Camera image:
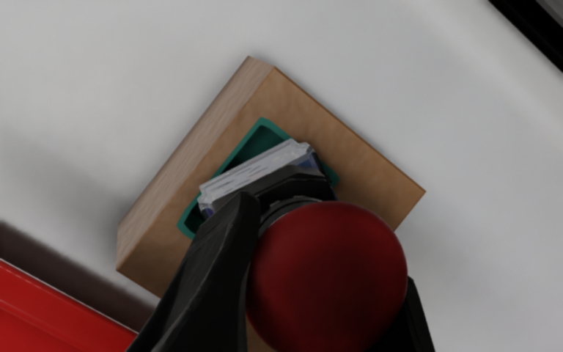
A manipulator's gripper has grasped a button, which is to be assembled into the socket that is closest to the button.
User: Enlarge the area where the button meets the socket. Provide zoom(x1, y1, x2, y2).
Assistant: zoom(110, 80, 380, 350)
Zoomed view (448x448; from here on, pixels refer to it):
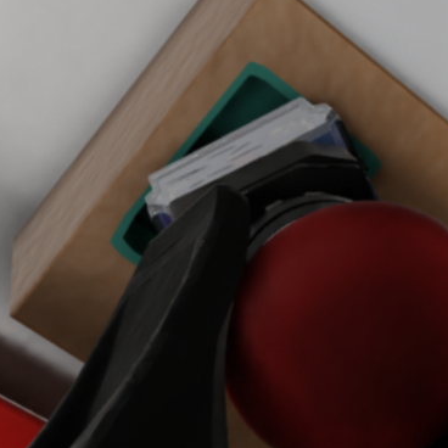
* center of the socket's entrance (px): (247, 201)
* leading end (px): (256, 197)
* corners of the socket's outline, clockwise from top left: (250, 68), (373, 165), (244, 326), (116, 239)
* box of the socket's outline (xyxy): [116, 68, 373, 326]
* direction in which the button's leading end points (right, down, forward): [-0.22, -0.24, 0.95]
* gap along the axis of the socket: 2.5 mm
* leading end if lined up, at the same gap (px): (249, 205)
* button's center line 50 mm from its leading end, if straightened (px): (320, 289)
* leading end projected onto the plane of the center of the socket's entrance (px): (253, 194)
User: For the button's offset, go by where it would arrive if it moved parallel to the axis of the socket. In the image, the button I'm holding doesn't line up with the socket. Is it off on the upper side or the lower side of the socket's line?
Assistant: upper
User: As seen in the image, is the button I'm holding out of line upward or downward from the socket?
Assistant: upward
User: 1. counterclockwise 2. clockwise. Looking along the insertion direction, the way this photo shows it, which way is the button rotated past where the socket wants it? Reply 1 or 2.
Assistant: 2
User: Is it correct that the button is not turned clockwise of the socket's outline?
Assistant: No
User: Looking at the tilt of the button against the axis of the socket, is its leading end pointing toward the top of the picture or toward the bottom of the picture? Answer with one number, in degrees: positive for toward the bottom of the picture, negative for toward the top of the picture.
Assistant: 0
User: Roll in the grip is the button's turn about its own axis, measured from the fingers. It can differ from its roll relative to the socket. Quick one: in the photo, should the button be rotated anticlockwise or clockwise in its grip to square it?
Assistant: It should be rotated anticlockwise in its grip.
